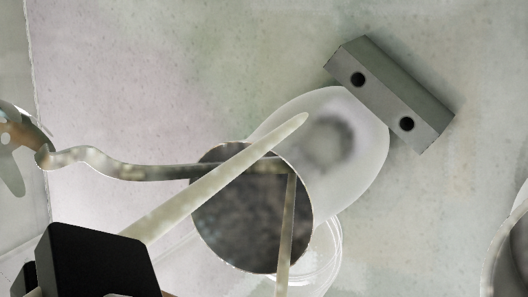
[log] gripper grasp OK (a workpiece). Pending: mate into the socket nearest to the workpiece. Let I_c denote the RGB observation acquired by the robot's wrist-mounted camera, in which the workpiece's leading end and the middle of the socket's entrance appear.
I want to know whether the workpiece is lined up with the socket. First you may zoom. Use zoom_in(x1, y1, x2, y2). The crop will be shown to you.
zoom_in(260, 0, 430, 170)
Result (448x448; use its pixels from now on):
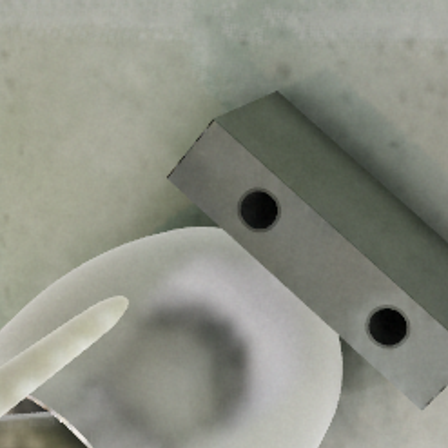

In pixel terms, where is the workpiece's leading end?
(122, 302)

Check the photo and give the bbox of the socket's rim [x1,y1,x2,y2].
[240, 191, 277, 229]

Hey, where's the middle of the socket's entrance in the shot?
(258, 210)

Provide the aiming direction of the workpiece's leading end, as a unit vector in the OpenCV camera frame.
[0.28, -0.21, 0.94]

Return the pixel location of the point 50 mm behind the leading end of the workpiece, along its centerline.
(57, 349)

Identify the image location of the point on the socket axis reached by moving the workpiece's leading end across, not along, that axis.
(81, 320)

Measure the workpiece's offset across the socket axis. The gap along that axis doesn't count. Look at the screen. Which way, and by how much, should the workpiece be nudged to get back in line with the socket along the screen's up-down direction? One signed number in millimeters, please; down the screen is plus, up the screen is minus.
+5 mm

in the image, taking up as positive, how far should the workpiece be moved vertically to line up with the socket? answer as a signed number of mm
-5 mm

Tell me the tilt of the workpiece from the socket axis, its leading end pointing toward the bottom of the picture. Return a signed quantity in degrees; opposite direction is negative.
5.8

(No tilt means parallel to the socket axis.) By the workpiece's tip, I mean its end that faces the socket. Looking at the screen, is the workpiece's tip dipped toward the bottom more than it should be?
Yes

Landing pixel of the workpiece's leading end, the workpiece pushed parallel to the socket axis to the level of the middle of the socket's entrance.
(292, 195)

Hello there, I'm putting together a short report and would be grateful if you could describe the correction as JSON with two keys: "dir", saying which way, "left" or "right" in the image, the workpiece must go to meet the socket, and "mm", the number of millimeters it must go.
{"dir": "left", "mm": 9}

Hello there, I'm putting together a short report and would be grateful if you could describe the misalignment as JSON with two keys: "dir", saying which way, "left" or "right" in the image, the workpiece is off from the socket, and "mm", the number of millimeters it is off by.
{"dir": "right", "mm": 9}
